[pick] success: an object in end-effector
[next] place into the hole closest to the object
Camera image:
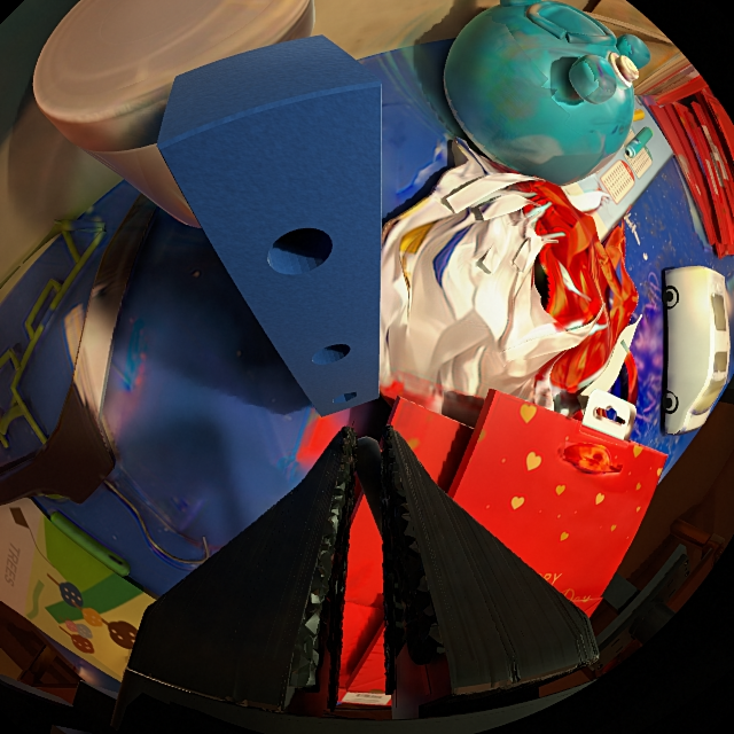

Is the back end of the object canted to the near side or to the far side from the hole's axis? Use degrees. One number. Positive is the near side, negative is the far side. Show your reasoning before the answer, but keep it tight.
If it were straight, the object would be seen about 80° from end-on
It's seen about 95° from end-on
Its back end leans 95 - 80 = 15° to the far side, so its leading end points to the near side
=> -15
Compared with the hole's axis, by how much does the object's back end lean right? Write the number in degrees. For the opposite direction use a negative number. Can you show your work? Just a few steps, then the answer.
Leading end at (360, 439)
10 mm back along its center line: (370, 468)
If it were straight, that would be at (370, 469)
The difference has a component of 0.3 px right
At about 3.23 px/mm, that's 0.3 / 3.23 = 0.1 mm
Its back end leans asin(0.1 / 10) = 1° that way, so its leading end points left
=> 1
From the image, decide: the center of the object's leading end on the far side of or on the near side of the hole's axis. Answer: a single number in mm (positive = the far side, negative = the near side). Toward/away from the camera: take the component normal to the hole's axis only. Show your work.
Leading end at (360, 439), hole at (331, 354)
Gap along the axis ≈ 28.3 mm
Pushed straight in, it lands at (332, 359)
Its miss has a component of 5.3 px to the far side
Scale that way ≈ 1.22 px/mm
Offset = 5.3 / 1.22 = 4.3 mm
=> 4.3
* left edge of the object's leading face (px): (348, 443)
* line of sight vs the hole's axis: 66 degrees
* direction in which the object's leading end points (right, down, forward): [-0.34, -0.94, 0.09]
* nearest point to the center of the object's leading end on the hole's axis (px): (359, 436)
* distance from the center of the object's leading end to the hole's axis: 4.3 mm
